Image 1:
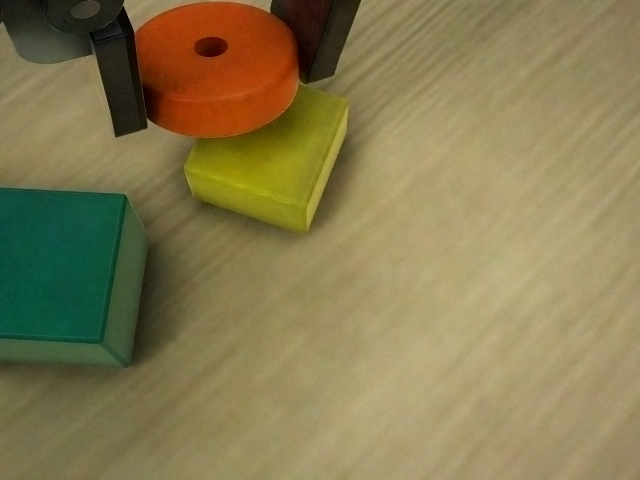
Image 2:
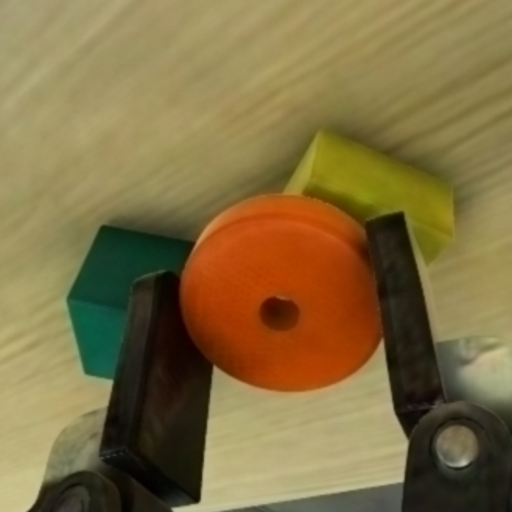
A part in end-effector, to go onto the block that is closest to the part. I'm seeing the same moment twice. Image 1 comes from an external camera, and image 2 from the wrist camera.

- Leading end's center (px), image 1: (216, 85)
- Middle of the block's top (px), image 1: (267, 132)
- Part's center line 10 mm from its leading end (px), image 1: (211, 47)
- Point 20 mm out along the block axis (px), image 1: (261, 84)
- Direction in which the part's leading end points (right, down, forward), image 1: [-0.01, 0.65, 0.76]
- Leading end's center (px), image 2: (287, 282)
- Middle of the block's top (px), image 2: (347, 259)
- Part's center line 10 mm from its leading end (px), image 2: (280, 312)
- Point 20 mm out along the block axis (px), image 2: (337, 339)
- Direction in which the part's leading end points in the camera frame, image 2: [0.14, -0.50, 0.86]
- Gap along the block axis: 12.4 mm
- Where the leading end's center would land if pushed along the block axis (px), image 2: (296, 235)
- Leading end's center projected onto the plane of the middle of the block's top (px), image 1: (222, 114)

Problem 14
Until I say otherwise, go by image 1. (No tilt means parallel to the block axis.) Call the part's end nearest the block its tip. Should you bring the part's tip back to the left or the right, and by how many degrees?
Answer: The right, 4°

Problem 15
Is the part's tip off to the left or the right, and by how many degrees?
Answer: The left, 4°

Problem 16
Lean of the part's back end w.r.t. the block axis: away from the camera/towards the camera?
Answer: Away

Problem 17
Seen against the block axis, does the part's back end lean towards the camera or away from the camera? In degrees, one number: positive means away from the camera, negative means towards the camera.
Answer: 19

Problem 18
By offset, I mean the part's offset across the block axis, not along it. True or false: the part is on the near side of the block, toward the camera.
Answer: False

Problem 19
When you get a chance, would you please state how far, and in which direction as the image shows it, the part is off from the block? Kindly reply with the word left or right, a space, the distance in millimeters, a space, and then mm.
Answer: left 9.8 mm

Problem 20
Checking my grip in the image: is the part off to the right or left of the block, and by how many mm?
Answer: Left, 9.8 mm

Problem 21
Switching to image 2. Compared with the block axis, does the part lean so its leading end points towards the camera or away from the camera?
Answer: Away

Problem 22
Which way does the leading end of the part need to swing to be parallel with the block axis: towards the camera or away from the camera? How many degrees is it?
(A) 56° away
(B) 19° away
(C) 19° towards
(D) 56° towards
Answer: C
